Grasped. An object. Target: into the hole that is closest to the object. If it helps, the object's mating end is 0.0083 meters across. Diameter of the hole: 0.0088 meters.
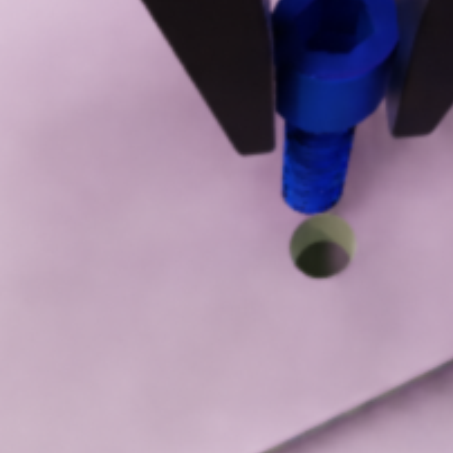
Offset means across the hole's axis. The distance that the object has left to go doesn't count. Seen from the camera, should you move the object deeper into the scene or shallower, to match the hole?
Shallower

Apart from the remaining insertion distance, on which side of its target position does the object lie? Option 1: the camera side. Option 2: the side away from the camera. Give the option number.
2

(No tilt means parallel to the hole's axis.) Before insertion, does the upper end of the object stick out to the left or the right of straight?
right

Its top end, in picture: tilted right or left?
right

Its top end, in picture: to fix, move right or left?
left

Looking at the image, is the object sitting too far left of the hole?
Yes

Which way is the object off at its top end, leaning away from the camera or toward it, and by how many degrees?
Away from the camera, 14°

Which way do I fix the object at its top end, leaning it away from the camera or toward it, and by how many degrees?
Toward the camera, 14°
